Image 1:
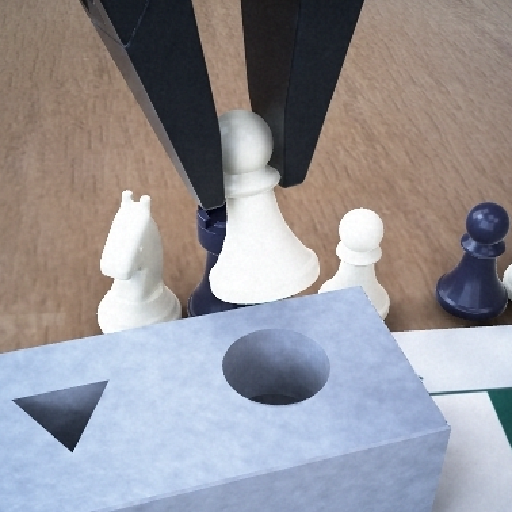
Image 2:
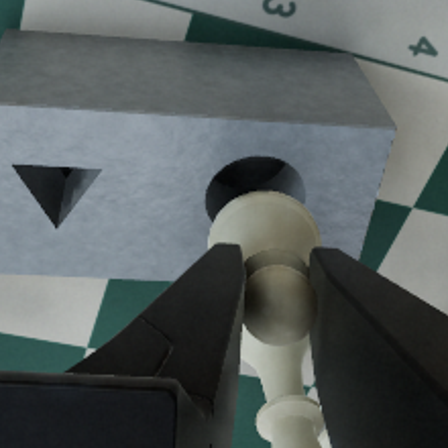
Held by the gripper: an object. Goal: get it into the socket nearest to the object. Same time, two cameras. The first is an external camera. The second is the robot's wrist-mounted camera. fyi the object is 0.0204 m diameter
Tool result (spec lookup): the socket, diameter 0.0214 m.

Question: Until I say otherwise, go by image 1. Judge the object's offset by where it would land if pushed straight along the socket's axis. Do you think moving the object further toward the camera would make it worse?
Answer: No
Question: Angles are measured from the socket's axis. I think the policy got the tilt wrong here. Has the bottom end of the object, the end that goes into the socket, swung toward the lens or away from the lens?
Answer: toward
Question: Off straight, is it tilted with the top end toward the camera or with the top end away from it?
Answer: Top away
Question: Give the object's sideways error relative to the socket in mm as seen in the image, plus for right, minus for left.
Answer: -2.5 mm
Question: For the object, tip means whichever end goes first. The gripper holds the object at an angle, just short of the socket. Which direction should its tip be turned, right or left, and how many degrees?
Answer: Left, 12 degrees
